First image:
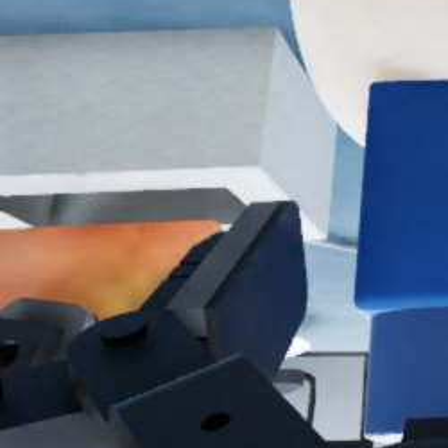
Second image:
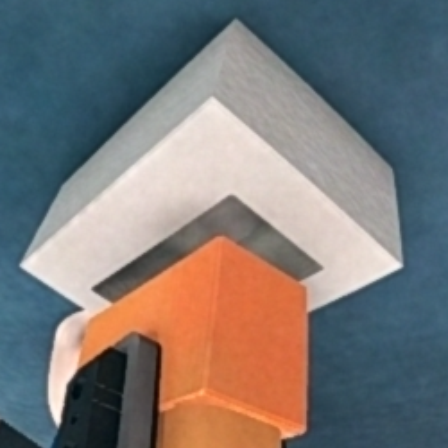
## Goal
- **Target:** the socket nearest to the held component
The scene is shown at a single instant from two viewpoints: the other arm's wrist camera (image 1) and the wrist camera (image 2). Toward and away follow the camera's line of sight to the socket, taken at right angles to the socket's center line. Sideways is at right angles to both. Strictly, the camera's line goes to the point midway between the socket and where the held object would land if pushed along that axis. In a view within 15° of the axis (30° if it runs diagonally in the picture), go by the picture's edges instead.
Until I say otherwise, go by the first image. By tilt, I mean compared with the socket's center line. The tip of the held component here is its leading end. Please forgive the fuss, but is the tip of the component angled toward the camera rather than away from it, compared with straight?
No
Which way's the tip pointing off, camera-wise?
Away from the camera.
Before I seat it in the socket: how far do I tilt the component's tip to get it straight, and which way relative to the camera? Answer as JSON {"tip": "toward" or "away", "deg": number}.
{"tip": "toward", "deg": 5}
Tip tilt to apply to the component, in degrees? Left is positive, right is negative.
+3°
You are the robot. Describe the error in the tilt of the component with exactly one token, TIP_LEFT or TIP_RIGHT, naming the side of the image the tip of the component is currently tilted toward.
TIP_RIGHT
